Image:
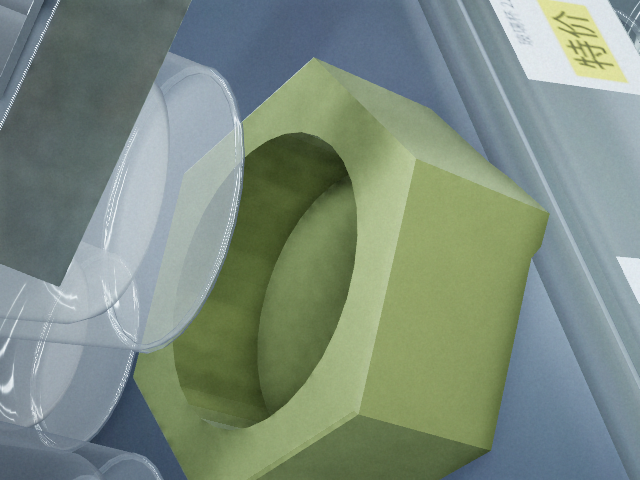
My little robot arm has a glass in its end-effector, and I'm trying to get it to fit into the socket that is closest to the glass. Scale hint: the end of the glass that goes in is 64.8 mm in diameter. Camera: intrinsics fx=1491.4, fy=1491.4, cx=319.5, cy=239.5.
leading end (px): (175, 210)
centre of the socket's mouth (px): (258, 278)
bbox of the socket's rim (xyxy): [173, 133, 357, 430]
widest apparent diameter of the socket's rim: 306 px
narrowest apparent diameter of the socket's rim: 166 px
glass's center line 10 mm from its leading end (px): (132, 199)
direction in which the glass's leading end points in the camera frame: [0.83, 0.21, 0.51]
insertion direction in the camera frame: [0.78, 0.27, 0.56]
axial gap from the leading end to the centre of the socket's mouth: 21 mm
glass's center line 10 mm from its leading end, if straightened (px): (135, 196)
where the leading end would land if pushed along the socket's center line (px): (253, 236)

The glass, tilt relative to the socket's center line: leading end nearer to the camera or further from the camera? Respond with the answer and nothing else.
nearer

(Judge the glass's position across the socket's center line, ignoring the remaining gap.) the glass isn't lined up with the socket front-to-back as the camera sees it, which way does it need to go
forward, toward the camera

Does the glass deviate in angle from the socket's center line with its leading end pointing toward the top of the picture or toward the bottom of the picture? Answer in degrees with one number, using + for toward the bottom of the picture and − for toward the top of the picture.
-5

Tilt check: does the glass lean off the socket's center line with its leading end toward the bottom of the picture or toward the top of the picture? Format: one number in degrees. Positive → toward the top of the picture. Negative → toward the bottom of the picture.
5
